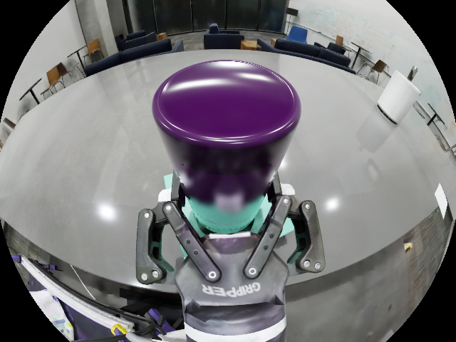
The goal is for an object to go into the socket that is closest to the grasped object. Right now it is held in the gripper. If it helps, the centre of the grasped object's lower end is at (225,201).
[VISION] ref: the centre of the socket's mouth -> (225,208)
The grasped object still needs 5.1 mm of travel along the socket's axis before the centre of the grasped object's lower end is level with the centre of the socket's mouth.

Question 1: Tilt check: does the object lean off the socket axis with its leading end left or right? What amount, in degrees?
0°
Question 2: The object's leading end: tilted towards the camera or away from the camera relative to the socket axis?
Away
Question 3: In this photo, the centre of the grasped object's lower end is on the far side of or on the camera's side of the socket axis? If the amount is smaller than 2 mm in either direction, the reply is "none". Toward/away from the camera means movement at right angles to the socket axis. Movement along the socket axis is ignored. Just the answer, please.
Far side
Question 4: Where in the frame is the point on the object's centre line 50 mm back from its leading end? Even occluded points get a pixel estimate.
(225,185)
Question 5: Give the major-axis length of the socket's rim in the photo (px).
65 px
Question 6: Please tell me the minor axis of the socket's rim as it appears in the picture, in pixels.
61 px
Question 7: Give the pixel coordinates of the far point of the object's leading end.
(226,172)
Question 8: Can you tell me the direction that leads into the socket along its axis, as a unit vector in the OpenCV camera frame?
[-0.03, 0.53, 0.85]
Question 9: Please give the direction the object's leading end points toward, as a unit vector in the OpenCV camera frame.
[-0.02, 0.48, 0.88]
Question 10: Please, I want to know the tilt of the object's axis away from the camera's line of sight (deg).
18°
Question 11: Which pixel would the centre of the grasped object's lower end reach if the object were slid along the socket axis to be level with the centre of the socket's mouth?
(225,202)
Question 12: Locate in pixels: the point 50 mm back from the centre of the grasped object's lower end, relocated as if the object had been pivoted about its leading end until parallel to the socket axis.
(225,183)
